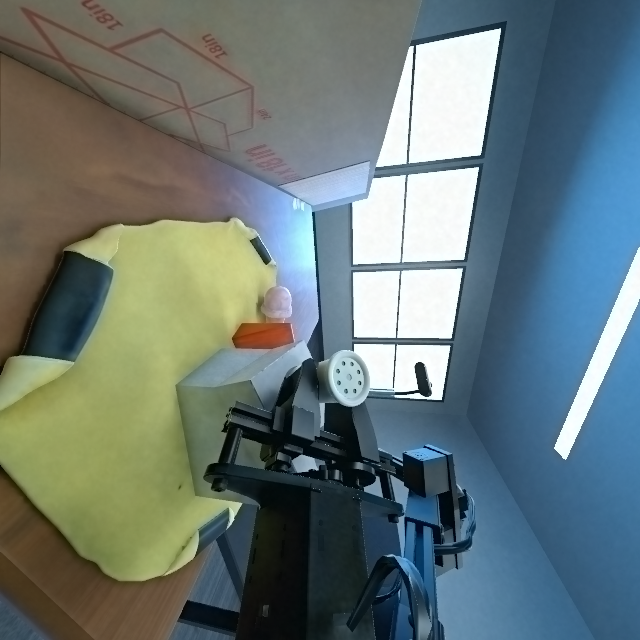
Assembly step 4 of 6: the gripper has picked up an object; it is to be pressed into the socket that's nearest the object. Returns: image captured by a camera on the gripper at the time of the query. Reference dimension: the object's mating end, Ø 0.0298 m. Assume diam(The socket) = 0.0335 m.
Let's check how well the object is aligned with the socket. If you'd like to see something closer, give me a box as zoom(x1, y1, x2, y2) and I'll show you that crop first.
zoom(260, 330, 400, 470)
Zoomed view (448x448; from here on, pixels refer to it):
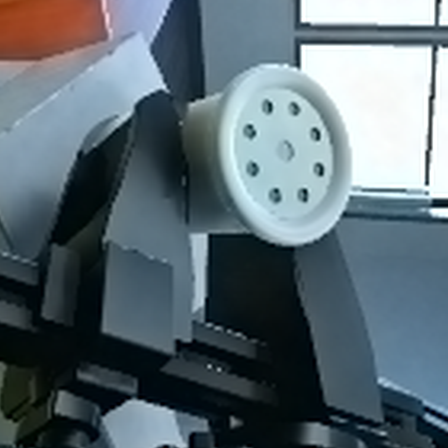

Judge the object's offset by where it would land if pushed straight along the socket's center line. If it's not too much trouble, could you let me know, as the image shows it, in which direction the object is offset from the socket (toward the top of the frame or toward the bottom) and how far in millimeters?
Toward the top of the frame, 1.9 mm

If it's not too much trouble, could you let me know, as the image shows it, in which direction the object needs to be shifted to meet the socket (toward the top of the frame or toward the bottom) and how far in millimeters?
Toward the bottom of the frame, 1.9 mm

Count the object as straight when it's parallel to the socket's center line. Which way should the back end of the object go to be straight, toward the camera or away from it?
Away from the camera, by 19°.

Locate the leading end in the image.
[147, 177]

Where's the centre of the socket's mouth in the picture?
[125, 189]

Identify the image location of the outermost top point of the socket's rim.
[117, 116]

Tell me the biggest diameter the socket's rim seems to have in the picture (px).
153

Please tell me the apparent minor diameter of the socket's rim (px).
100

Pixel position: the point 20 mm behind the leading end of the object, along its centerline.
[195, 168]

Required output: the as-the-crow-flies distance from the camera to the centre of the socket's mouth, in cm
17.4 cm

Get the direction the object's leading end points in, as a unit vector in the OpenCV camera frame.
[-0.54, 0.32, 0.78]

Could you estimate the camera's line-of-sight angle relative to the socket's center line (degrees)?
47

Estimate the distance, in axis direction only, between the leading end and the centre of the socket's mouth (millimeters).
7.3

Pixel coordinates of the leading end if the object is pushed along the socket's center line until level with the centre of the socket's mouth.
[123, 181]

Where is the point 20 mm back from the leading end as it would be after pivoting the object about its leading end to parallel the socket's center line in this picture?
[219, 166]
